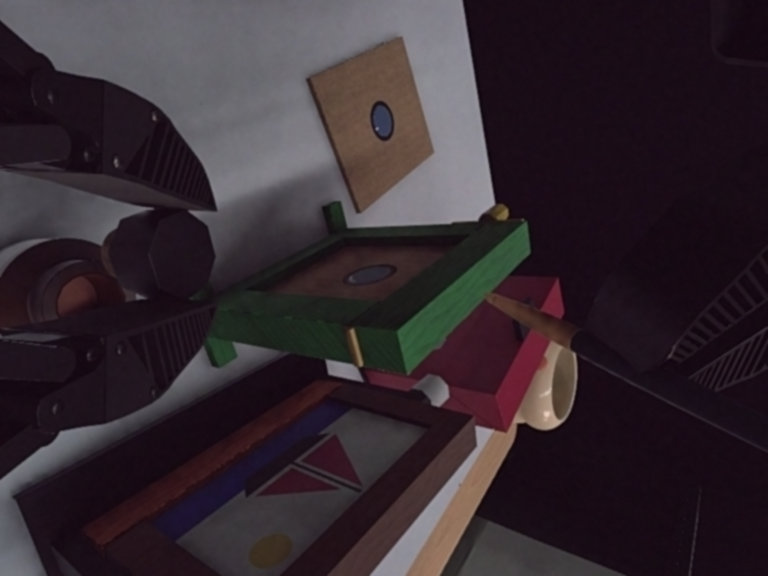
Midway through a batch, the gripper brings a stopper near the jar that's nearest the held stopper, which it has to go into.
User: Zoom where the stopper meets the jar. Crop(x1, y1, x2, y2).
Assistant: crop(0, 130, 280, 410)
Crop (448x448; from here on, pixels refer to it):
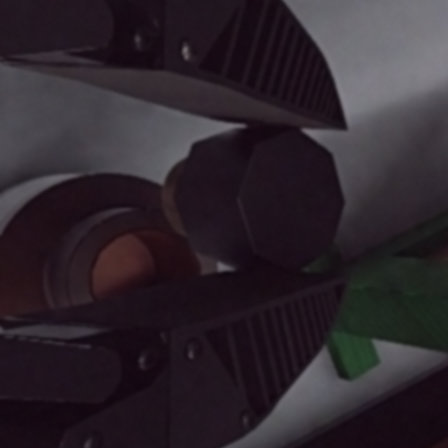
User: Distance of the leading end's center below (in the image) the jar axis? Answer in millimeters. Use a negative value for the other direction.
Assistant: -20.2
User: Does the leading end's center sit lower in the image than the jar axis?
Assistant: No
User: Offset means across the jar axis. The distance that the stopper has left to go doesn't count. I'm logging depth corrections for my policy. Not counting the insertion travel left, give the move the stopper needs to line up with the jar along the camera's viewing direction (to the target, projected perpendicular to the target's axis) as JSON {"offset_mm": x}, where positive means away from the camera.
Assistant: {"offset_mm": -2.3}
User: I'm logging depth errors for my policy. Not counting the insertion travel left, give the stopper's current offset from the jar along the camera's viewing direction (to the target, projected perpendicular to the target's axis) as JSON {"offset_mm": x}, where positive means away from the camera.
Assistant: {"offset_mm": 2.3}
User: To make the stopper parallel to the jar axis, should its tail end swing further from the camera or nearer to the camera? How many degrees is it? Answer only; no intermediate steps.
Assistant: 17° nearer
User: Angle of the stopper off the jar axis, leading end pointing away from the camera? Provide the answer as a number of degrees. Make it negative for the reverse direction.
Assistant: -17
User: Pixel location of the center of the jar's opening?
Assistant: (148, 278)
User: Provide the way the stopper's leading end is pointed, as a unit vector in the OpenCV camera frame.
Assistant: [-0.94, -0.05, 0.35]
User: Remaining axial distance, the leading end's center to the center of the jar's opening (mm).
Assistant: 17.1 mm
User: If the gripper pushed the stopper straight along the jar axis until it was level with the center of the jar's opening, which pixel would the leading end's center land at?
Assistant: (165, 197)
